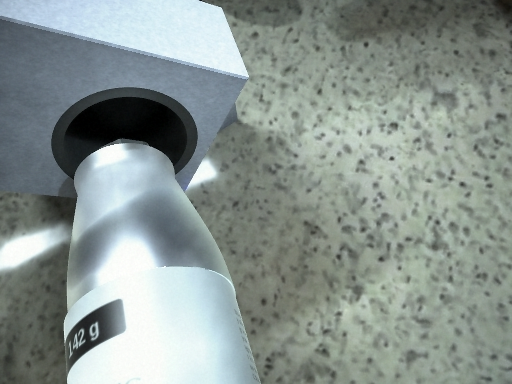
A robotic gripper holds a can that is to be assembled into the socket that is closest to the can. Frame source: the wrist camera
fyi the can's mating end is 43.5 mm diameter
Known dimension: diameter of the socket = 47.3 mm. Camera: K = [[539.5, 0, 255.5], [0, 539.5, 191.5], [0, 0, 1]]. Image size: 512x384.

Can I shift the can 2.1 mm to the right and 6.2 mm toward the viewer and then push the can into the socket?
Yes. It's already straight, so go ahead.
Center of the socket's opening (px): (127, 144)
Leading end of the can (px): (124, 162)
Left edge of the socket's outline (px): (62, 153)
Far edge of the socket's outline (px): (133, 184)
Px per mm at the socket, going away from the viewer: 1.8
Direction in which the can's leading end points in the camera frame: [-0.28, -0.75, 0.60]
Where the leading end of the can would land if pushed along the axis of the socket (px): (123, 156)
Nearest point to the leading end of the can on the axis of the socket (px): (128, 150)
